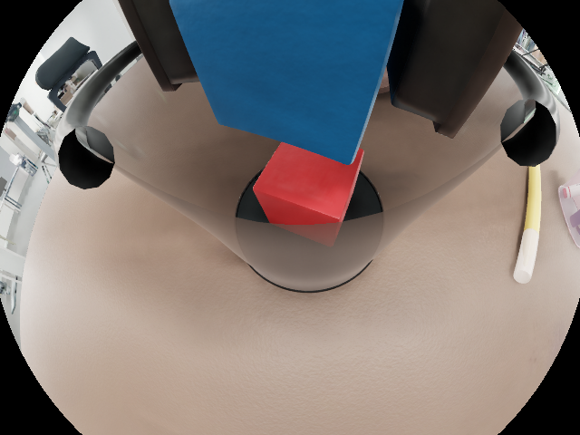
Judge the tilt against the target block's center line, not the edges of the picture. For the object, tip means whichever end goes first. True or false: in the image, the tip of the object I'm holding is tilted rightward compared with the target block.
False
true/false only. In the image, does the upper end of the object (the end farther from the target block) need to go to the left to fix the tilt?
true
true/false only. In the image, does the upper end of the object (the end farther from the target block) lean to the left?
false
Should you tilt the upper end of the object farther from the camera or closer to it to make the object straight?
farther
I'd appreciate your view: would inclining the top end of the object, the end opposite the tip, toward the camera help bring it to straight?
No
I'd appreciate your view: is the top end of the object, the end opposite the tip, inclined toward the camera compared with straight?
Yes
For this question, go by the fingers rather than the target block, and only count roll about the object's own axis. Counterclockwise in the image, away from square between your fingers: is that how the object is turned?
No
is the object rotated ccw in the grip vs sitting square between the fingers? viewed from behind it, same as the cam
no
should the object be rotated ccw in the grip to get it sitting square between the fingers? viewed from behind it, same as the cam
yes
